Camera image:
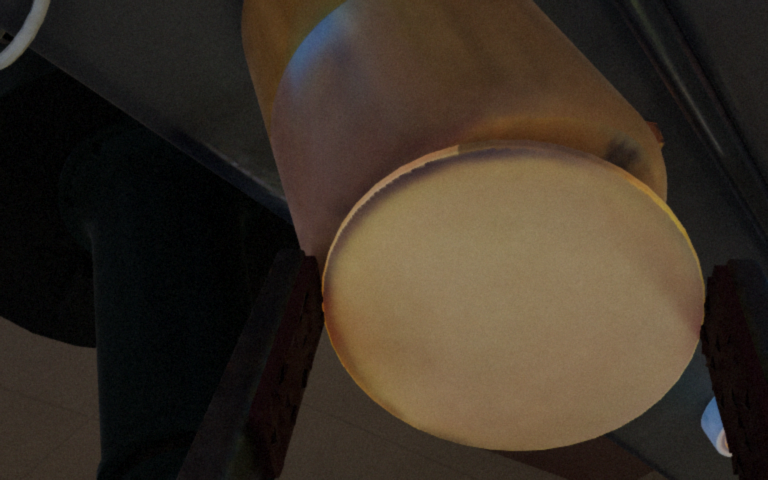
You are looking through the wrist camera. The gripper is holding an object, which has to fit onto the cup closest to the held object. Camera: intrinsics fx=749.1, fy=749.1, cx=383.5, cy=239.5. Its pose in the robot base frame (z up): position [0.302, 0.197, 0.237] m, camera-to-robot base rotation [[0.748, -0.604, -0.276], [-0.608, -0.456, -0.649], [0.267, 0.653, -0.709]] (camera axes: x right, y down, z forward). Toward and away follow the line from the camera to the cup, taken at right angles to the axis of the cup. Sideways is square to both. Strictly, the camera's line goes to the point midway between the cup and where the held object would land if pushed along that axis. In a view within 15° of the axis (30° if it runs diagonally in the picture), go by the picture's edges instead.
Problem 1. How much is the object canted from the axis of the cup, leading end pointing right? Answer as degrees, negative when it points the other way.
+16

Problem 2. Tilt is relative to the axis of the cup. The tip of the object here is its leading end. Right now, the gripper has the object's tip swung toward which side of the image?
Right

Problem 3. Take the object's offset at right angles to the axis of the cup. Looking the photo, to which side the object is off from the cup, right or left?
Left

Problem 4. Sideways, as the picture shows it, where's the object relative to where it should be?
Too far left

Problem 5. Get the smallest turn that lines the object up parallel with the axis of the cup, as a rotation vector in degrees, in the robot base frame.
[24, 11, 0]

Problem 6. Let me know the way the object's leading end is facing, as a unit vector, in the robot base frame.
[0.19, -0.40, -0.90]

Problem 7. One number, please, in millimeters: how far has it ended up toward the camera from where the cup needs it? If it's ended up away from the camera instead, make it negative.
+12 mm

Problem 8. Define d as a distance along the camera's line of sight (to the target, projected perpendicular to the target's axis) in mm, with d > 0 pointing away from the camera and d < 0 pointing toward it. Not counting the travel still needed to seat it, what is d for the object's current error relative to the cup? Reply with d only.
-12

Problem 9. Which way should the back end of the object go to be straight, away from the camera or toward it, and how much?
Away from the camera, 21 degrees.

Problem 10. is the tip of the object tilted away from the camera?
yes

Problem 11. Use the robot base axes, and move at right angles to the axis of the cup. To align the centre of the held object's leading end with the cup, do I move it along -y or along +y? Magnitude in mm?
13 mm -y

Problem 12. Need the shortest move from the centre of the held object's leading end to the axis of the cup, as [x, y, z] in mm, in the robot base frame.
[1.2, -12.9, 0.0]
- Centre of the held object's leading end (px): (505, 309)
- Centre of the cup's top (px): (508, 272)
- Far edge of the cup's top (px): (550, 352)
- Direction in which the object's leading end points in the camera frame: [0.15, -0.52, 0.84]
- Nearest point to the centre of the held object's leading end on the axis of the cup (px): (541, 330)
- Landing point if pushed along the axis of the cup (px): (473, 249)
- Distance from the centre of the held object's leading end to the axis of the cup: 13 mm
